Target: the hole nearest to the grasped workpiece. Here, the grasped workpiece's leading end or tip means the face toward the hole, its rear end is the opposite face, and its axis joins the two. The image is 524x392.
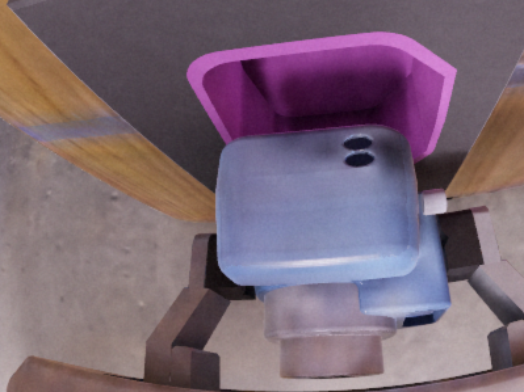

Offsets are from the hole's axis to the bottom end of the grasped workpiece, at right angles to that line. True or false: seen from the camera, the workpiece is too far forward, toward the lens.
False

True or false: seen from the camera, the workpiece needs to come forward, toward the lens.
True

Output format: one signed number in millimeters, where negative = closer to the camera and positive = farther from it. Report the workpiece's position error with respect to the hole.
16.0

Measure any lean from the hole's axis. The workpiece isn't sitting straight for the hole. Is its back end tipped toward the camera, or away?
Toward
